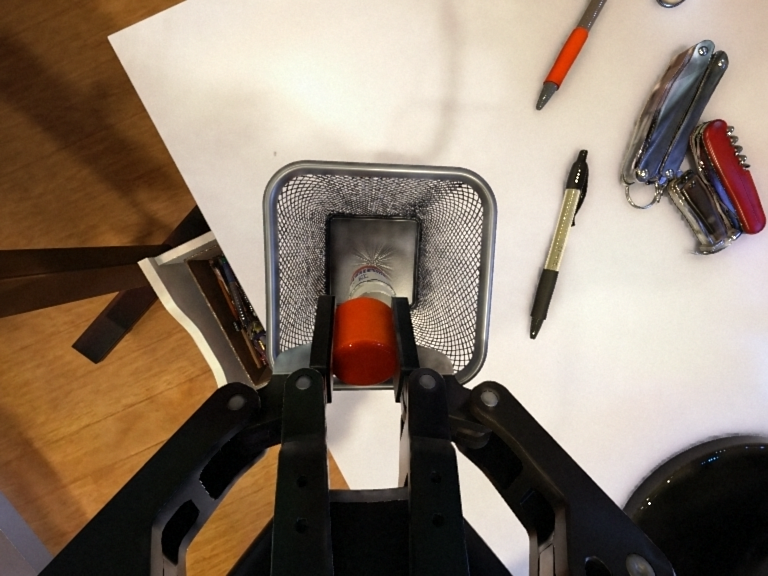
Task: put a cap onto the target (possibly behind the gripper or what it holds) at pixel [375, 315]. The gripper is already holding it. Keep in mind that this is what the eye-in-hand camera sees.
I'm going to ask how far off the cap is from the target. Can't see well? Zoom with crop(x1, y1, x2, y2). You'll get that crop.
crop(290, 270, 430, 410)
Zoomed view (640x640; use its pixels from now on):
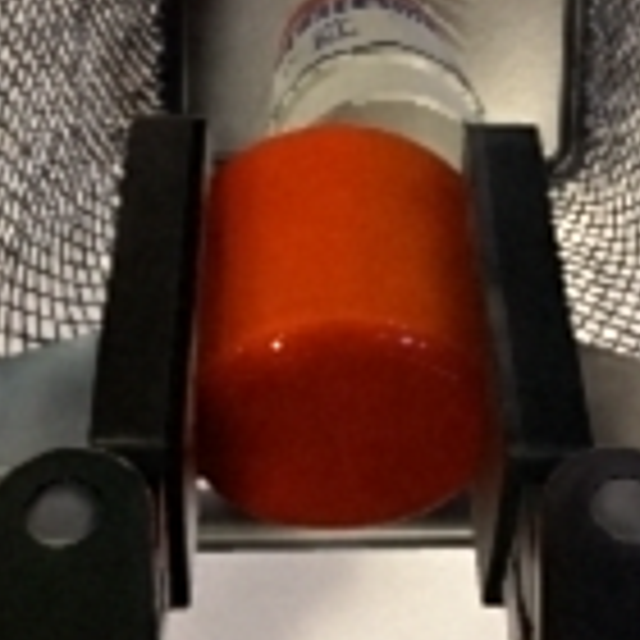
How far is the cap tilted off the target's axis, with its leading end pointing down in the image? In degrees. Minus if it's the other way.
-29.1
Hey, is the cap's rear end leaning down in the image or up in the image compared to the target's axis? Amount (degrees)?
Down, 29.1 degrees
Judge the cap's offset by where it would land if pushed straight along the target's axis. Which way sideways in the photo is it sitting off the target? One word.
left
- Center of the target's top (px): (390, 207)
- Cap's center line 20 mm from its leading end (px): (341, 397)
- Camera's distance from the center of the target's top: 15.9 cm
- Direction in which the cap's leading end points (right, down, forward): [-0.06, -0.62, 0.78]
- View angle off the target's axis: 13.9 degrees
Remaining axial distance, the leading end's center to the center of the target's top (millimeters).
Can't tell exactly when looking along the axis: probably 0 to 15 mm. A look from the side would help.
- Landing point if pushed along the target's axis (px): (335, 209)
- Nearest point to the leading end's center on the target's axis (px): (394, 231)
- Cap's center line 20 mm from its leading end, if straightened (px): (339, 294)
